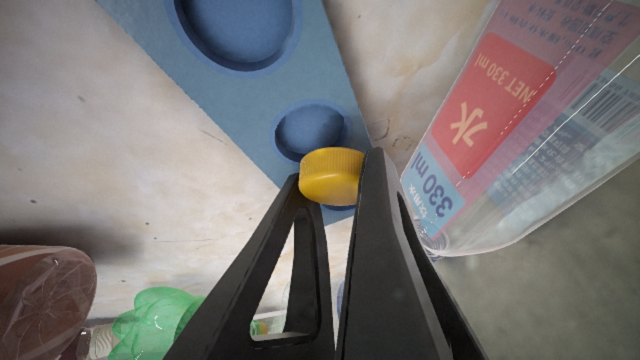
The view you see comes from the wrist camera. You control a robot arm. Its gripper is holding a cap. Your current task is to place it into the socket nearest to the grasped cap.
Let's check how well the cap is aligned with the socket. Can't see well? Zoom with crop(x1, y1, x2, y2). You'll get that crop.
crop(210, 80, 400, 270)
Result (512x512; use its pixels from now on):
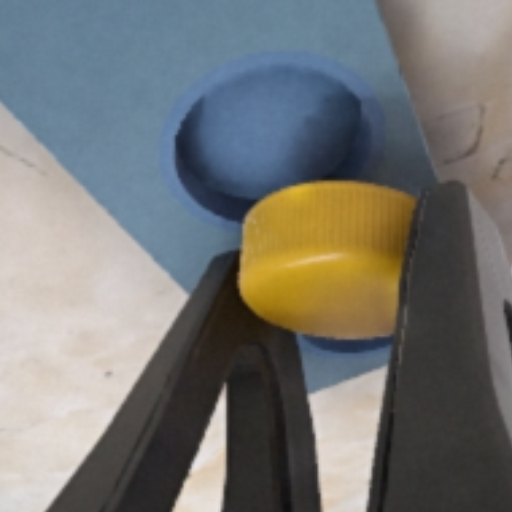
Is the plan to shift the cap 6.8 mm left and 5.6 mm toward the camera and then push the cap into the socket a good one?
No. Tilt the cap's rear end 16.8° right and 11.8° toward the camera, pivoting on its leading end. Then make that move, and slide it straight in.
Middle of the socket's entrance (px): (274, 153)
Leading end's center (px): (343, 236)
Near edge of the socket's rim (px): (248, 70)
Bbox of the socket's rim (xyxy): [174, 65, 371, 224]
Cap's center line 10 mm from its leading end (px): (339, 298)
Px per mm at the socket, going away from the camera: 4.9
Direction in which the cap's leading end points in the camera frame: [0.08, -0.89, 0.44]
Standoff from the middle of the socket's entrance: 15.8 mm
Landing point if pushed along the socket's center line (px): (322, 168)
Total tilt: 20.4°
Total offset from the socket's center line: 8.8 mm
